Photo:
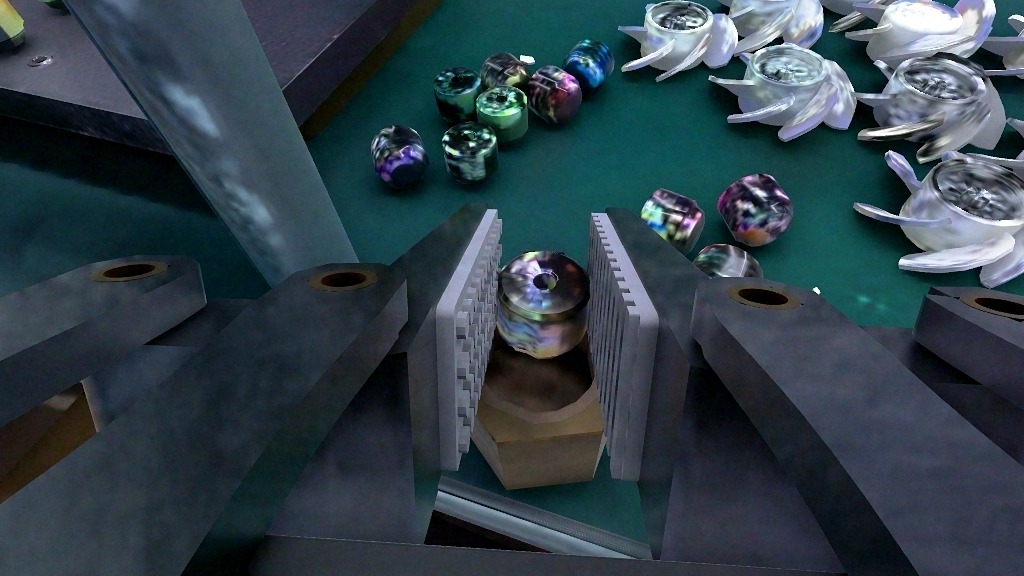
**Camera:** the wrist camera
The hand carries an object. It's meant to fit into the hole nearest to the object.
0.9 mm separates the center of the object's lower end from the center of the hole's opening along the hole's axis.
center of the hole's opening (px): [538, 357]
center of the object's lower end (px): [540, 334]
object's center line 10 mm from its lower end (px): [542, 303]
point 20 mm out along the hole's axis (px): [537, 303]
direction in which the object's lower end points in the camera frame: [-0.01, 0.68, 0.73]
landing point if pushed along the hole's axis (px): [540, 336]

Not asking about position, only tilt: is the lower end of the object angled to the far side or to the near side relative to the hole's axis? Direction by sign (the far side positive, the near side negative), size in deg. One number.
-6

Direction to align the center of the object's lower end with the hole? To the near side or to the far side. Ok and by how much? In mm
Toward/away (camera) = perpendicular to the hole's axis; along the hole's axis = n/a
5.1 mm to the near side

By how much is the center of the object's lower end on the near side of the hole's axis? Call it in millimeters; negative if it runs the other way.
-5.1
